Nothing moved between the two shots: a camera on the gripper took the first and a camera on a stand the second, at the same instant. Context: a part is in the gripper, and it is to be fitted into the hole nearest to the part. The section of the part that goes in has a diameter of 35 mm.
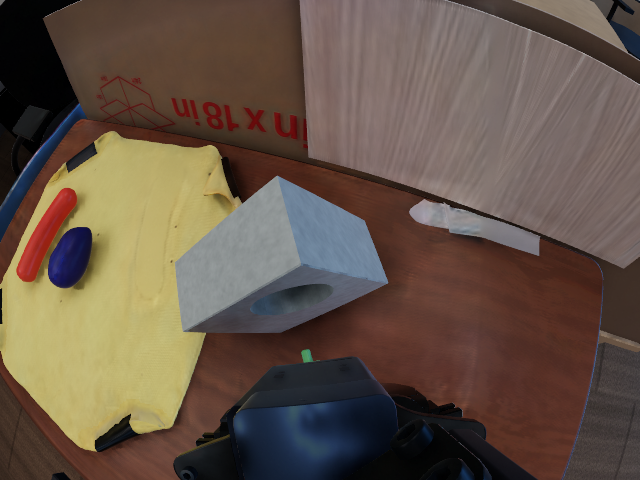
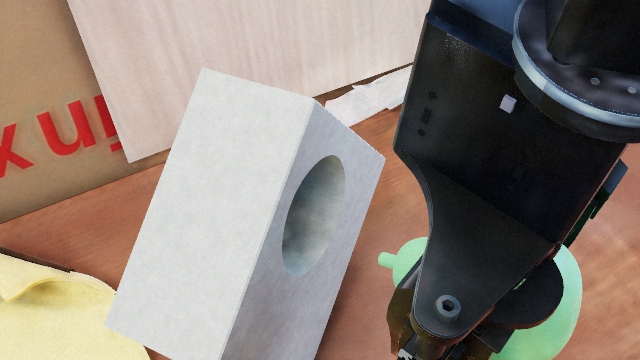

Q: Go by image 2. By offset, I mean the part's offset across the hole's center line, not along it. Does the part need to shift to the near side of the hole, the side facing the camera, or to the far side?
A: near
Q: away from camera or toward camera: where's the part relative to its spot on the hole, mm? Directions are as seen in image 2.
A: away from camera, 6.6 mm
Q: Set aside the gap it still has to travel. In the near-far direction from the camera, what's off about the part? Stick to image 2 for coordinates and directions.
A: It's too far from the camera.
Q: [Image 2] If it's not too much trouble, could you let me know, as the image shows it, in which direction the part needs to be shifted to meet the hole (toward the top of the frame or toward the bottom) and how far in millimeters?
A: Toward the top of the frame, 5.6 mm
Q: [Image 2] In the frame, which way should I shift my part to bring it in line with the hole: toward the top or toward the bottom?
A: top
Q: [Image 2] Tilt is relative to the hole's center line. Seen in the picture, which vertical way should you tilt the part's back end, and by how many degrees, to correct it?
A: Down, 4°
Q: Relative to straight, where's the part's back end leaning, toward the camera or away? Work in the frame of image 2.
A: It's leaning toward the camera.
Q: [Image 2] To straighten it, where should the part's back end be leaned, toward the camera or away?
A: It should be leaned away from the camera.
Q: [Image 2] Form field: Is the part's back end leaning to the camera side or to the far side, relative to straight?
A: The back end leans 5° to the camera side.
